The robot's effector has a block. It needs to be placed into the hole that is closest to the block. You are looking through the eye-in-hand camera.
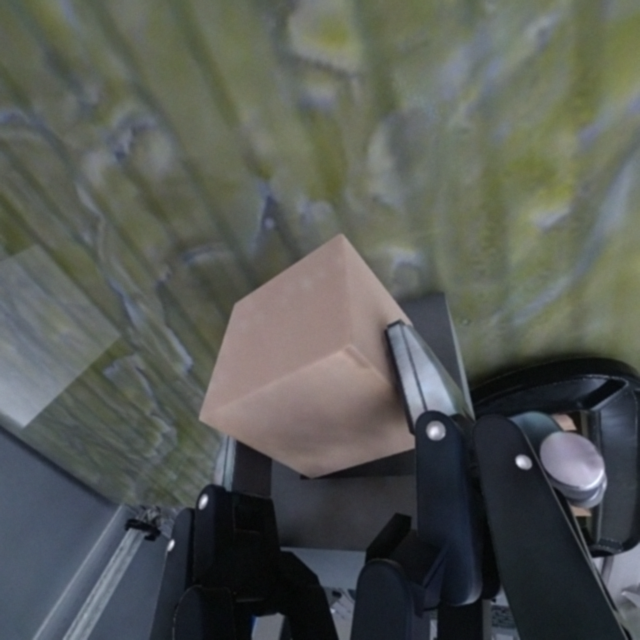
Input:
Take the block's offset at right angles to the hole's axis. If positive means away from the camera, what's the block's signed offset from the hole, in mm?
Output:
-2.4 mm
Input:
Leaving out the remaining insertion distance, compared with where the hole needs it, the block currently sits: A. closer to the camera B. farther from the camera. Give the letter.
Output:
A
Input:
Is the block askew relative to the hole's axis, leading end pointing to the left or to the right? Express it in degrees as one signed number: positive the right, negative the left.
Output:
+14
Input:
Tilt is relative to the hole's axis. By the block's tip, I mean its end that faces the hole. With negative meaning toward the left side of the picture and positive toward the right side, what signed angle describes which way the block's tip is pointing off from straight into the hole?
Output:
+14°
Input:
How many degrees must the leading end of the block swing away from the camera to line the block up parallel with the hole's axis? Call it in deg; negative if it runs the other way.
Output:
-4
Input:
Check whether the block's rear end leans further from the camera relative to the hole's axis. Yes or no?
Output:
no
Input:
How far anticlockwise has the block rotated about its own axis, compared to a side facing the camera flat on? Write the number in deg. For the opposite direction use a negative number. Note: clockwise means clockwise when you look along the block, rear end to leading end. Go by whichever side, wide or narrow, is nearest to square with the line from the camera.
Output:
-36
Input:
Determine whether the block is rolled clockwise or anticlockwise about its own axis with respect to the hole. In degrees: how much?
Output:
anticlockwise, 6 degrees
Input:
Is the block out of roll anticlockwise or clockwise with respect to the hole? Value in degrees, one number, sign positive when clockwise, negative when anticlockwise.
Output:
-6
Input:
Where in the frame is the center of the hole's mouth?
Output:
x=369, y=415
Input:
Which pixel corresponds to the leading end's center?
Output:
x=364, y=396
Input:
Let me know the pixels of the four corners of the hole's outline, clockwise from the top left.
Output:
x=323, y=378, x=430, y=359, x=442, y=474, x=299, y=479
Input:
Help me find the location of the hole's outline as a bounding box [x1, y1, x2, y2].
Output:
[299, 359, 442, 479]
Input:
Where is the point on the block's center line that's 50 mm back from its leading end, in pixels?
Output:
x=294, y=335
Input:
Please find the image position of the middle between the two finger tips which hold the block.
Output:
x=318, y=357
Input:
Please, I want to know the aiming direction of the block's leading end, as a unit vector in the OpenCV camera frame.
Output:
[0.60, 0.59, 0.54]
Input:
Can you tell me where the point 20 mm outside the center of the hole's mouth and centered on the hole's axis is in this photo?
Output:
x=354, y=388
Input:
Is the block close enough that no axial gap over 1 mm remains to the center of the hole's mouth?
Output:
no
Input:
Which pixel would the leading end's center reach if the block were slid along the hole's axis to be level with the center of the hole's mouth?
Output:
x=375, y=416
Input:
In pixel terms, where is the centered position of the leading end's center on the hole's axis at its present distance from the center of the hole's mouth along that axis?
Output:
x=358, y=395
